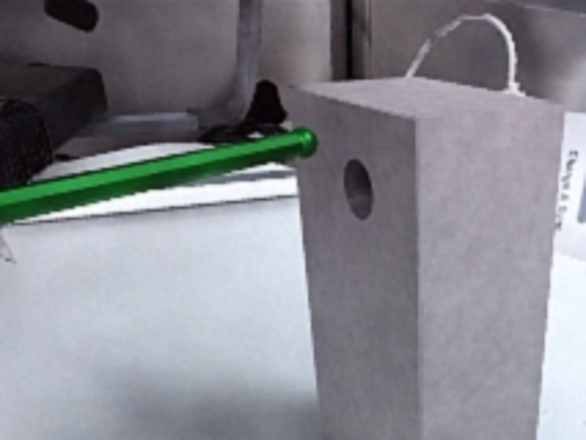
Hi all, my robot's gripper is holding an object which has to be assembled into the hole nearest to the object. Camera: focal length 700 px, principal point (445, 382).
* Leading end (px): (313, 140)
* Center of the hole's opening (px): (358, 189)
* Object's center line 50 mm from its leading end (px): (28, 200)
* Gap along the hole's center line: 6.2 mm
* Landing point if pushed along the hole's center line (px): (344, 137)
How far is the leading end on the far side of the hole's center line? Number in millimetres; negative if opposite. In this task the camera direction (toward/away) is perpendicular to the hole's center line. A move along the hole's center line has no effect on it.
1.9
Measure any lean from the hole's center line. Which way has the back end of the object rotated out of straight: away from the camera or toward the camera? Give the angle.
Toward the camera, 16°
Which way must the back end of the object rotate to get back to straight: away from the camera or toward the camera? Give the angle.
Away from the camera, 16°
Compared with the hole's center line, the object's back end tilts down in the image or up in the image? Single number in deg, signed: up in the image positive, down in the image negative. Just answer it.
-5
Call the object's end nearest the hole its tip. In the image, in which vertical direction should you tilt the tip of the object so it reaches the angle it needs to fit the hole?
Down
